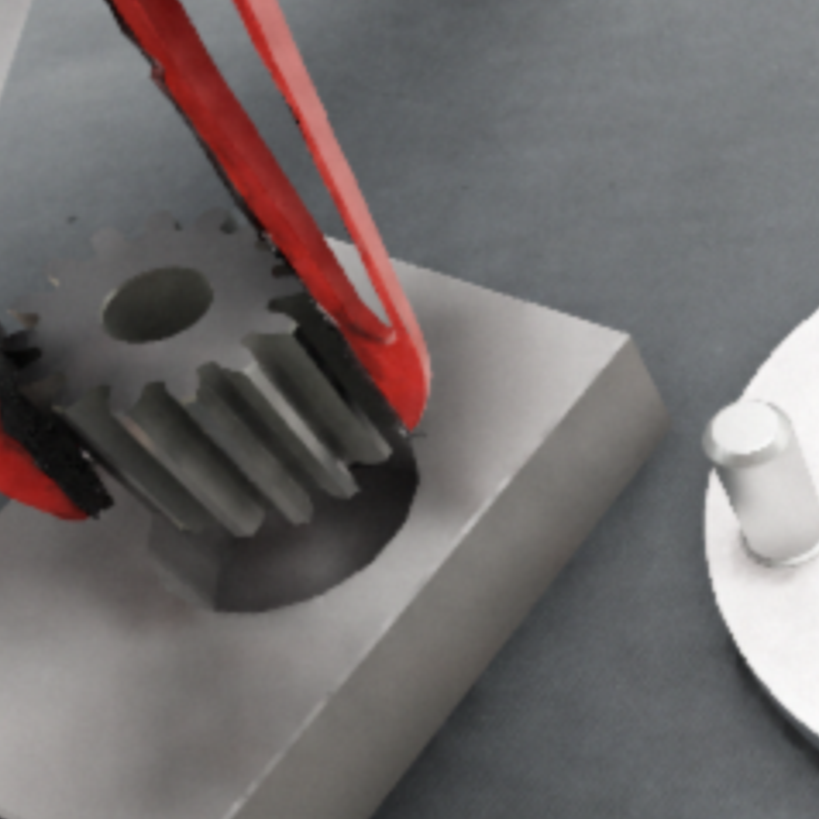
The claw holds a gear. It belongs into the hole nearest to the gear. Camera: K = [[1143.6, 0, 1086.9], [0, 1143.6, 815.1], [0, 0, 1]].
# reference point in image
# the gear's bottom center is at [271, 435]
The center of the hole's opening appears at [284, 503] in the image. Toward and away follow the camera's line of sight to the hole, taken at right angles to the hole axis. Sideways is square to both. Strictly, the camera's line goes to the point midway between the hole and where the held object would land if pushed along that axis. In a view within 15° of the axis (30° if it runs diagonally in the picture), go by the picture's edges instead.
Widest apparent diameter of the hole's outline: 285 px
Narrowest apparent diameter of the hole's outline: 187 px
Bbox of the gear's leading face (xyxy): [133, 342, 405, 537]
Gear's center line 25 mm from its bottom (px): [160, 308]
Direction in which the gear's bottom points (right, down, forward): [-0.01, 0.43, 0.90]
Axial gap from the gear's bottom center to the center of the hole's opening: 10.1 mm
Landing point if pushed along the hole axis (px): [311, 478]

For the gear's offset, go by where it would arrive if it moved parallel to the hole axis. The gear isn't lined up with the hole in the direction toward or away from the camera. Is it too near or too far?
Too far

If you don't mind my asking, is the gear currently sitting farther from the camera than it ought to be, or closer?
farther

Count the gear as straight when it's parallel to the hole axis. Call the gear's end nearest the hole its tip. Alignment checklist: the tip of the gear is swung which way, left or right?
left

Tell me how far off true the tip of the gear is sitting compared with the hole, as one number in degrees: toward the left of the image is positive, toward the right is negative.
2.0°
